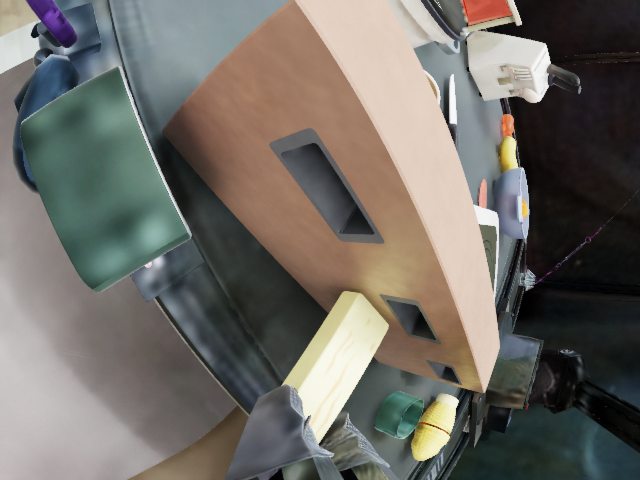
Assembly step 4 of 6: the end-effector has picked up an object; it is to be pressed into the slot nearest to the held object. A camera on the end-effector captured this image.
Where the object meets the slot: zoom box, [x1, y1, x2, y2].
[220, 240, 440, 460]
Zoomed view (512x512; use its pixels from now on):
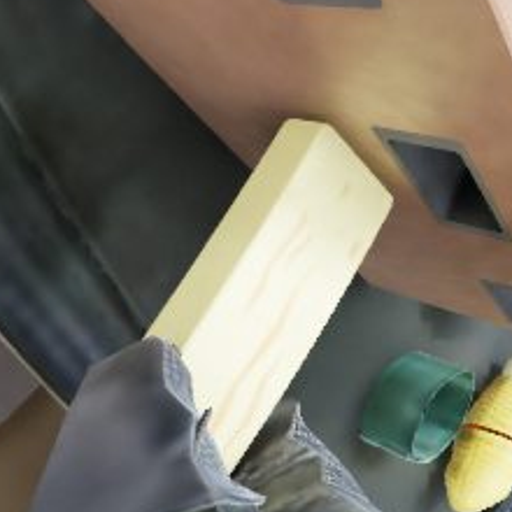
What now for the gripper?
Turn the object 6.3° clockwise, as seen from its rear end. Move the object 18.8 mm to the right and 3.9 mm toward the viewer. Then slide it straight in.
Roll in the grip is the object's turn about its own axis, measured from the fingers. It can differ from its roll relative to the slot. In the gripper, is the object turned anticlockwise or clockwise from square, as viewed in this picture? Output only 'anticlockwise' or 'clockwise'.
anticlockwise
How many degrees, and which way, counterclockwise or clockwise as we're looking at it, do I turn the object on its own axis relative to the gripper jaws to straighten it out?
7.9 degrees clockwise
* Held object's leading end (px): (344, 158)
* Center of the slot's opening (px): (449, 189)
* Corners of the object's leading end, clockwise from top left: (288, 113), (328, 119), (396, 199), (358, 190)
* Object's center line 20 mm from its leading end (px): (287, 255)
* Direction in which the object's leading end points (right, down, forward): [0.53, -0.73, 0.43]
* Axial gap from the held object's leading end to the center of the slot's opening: 1.5 mm
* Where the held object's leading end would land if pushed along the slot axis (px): (348, 151)
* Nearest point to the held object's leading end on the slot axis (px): (446, 197)
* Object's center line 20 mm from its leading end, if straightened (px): (290, 257)
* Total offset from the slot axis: 19.2 mm
